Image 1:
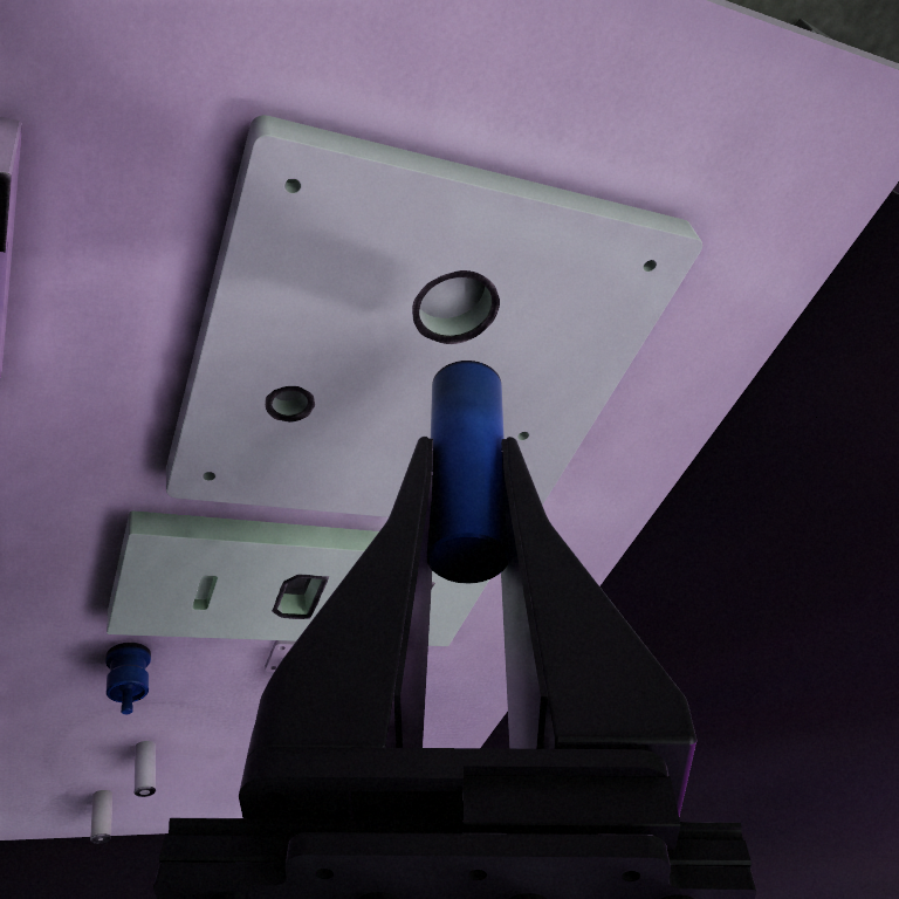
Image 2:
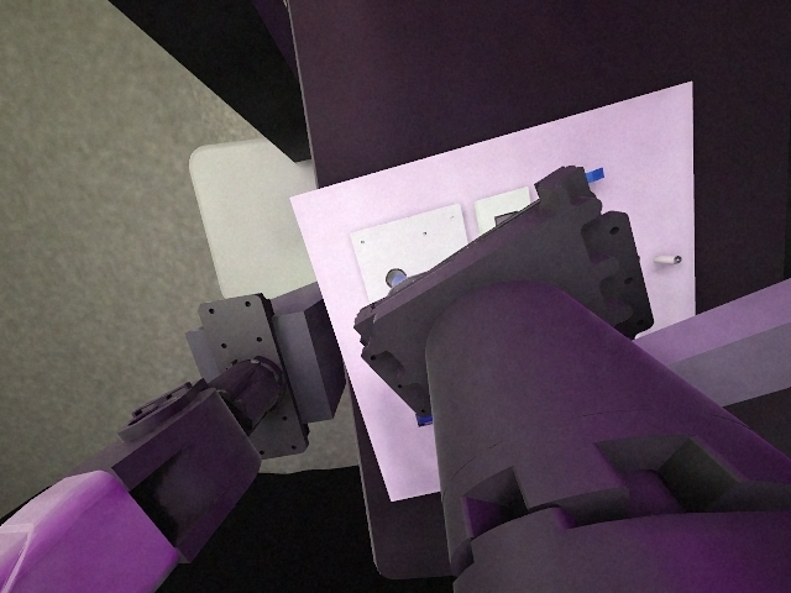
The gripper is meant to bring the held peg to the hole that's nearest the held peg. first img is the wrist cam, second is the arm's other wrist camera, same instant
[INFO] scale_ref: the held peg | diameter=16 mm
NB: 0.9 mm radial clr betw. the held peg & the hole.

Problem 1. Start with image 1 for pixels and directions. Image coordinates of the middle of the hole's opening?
[456, 308]

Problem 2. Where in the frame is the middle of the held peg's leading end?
[466, 385]

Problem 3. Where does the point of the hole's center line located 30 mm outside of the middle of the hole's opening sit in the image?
[483, 390]

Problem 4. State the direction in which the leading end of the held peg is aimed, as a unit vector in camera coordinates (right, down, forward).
[0.01, -0.73, 0.69]

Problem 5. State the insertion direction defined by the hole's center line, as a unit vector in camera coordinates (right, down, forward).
[-0.20, -0.71, 0.68]

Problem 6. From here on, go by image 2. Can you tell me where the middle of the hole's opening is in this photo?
[396, 279]

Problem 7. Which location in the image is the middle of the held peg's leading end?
[400, 282]

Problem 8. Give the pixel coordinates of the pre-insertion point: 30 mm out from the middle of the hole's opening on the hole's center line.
[396, 283]

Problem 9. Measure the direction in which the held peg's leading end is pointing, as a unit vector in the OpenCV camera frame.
[-0.13, -0.36, 0.93]

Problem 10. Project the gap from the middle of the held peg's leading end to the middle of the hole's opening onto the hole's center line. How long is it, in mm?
24.5 mm

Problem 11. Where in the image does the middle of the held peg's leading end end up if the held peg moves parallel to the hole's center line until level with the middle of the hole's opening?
[400, 279]

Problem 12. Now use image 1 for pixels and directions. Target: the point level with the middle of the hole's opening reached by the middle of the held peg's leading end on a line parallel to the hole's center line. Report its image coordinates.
[445, 319]

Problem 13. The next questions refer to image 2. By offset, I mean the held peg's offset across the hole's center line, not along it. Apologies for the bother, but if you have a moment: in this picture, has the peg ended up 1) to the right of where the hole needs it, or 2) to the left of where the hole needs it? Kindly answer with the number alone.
1

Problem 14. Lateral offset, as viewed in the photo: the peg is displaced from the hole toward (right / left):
Right

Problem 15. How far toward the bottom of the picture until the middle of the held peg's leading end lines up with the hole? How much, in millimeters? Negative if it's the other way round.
-0.3

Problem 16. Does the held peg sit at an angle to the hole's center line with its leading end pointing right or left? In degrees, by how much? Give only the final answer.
Left, 7.2 degrees

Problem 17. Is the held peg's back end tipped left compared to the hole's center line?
No

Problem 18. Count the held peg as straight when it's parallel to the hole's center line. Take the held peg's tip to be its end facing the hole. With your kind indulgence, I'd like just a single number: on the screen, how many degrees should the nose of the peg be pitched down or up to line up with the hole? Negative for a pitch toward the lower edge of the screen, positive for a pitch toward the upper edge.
-9.6°

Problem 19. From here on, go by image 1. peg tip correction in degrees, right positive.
-11.7

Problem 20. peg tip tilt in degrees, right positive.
11.7
